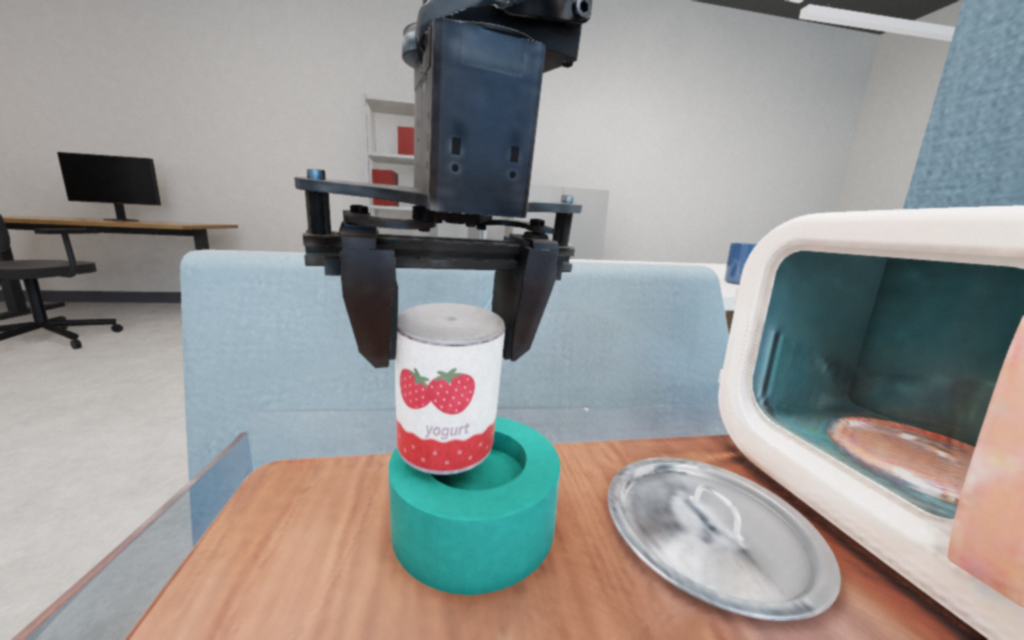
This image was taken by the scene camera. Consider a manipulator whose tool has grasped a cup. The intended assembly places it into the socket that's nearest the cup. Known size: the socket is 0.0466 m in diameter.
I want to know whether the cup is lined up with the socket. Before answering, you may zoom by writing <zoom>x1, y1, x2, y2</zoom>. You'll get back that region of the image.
<zoom>290, 280, 550, 540</zoom>
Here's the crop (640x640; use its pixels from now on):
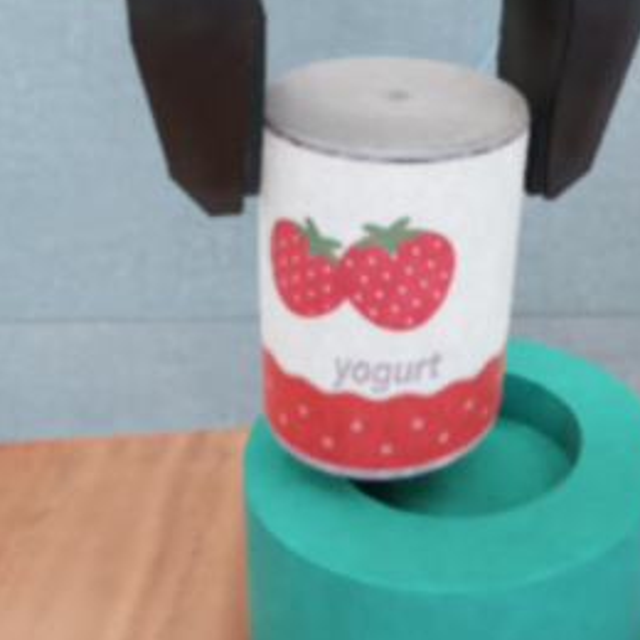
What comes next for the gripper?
Tilt the cup's tail end 2 degrees to the left and 6 degrees further from the camera, pivoting on its leading end. Shift the cup 14.0 mm to the right and 3.8 mm nearer to the camera. Then slide it straight in.
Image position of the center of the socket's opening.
(458, 432)
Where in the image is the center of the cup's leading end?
(384, 396)
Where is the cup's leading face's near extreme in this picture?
(377, 481)
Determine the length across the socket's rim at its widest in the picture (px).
251 px
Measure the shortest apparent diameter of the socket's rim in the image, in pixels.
149 px
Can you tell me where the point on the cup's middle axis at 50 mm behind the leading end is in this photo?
(394, 153)
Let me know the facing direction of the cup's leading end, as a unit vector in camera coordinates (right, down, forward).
[-0.10, 0.93, 0.34]
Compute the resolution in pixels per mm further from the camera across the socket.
3.2
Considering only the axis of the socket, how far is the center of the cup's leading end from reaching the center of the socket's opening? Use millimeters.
5.7 mm
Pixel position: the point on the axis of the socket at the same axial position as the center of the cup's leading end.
(459, 405)
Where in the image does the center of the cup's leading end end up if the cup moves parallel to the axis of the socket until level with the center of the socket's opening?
(384, 423)
